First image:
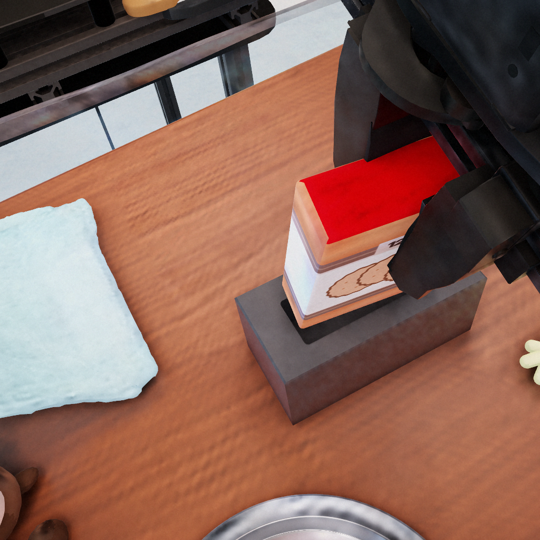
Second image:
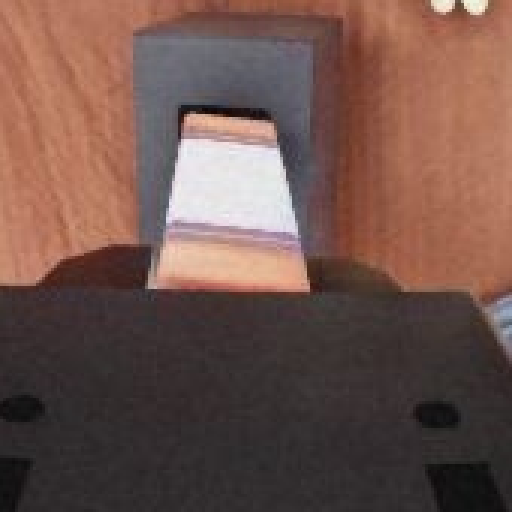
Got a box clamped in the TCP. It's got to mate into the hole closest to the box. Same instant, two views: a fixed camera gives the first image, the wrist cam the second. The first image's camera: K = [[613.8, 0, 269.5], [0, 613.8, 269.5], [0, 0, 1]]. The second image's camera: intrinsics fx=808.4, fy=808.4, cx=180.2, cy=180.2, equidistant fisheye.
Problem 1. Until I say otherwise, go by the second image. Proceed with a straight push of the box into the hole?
Not yet. Tilt the box's back end 16.8° left, pivoting on its leading end. Twist it 6.9° counterclockwise, as seen from its back end. Then push it straight in.
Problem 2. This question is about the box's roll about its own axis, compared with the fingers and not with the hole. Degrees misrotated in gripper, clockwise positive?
+6.0°
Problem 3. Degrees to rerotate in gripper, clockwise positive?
-6.0°
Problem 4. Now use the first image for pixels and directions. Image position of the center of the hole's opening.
[358, 290]
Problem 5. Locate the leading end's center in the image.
[358, 282]
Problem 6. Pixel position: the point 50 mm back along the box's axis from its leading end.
[390, 218]
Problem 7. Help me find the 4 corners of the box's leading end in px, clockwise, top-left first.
[280, 283], [413, 236], [435, 280], [300, 330]
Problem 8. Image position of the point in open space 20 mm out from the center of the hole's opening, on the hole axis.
[359, 254]
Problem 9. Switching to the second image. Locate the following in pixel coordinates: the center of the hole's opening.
[223, 227]
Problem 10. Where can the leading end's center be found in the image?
[215, 233]
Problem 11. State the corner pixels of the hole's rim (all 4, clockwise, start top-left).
[177, 104], [271, 110], [266, 342], [182, 329]
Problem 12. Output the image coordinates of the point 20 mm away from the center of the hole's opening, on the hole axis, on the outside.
[191, 268]
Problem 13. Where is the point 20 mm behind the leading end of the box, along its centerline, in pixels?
[214, 278]
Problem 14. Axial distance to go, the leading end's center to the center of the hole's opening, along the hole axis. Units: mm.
4.1 mm
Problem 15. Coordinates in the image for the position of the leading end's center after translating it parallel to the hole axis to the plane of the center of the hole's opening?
[221, 226]
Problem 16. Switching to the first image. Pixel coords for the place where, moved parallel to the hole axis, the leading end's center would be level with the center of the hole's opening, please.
[358, 288]
